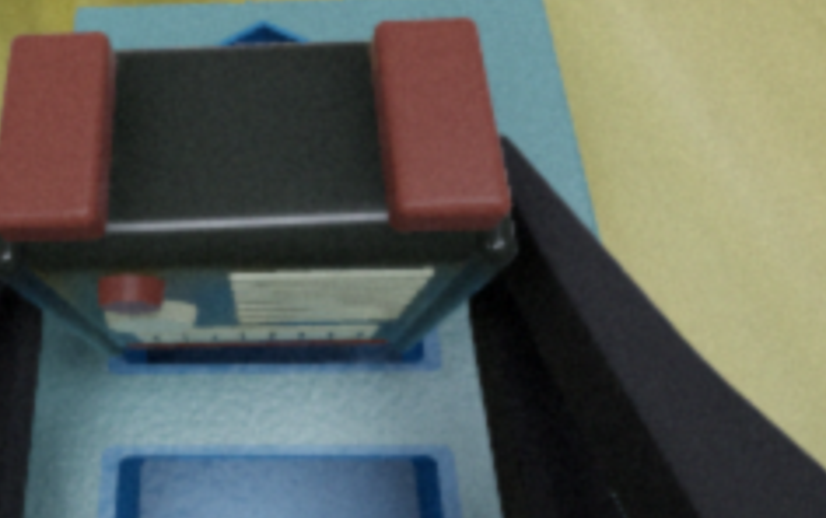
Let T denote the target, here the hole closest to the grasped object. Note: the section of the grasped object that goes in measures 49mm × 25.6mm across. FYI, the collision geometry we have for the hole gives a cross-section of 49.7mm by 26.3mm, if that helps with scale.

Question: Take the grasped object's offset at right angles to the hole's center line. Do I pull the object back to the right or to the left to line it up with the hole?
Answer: right
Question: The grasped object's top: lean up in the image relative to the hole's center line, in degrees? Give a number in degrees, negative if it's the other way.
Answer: -1
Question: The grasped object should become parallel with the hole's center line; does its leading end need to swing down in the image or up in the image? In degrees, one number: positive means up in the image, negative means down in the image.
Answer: -1
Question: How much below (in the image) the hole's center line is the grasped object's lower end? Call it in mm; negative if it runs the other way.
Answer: -0.1
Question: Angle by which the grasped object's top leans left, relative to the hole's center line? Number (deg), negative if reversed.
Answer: 0
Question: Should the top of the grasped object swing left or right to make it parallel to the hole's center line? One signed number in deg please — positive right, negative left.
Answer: 0
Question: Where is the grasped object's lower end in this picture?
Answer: (255, 276)
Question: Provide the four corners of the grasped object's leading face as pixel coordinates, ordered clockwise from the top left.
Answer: (116, 208), (391, 201), (409, 351), (108, 356)
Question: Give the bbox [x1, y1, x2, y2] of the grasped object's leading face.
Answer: [108, 201, 409, 356]
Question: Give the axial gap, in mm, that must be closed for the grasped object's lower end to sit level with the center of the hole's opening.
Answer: Can't tell exactly from nearly end-on: probably 3 to 17 mm. A side view would settle it.
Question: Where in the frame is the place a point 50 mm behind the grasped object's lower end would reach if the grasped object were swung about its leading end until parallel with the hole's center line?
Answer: (242, 163)
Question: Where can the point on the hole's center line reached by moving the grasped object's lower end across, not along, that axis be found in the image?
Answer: (270, 276)
